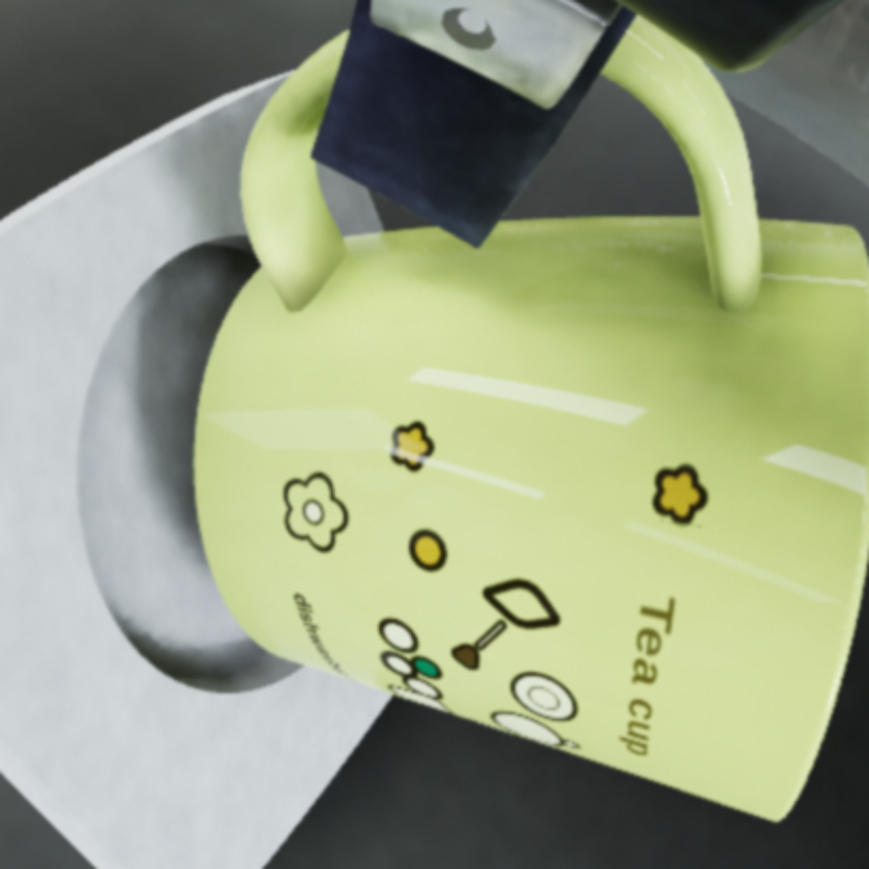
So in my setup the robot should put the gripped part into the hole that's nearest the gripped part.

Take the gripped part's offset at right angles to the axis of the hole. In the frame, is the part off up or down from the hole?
up
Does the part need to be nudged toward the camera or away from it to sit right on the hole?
Toward it
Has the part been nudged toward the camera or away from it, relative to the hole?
Away from it
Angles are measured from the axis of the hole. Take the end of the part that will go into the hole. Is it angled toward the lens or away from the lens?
Toward the lens
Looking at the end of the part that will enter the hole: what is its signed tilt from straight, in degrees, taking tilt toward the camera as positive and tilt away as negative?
4°
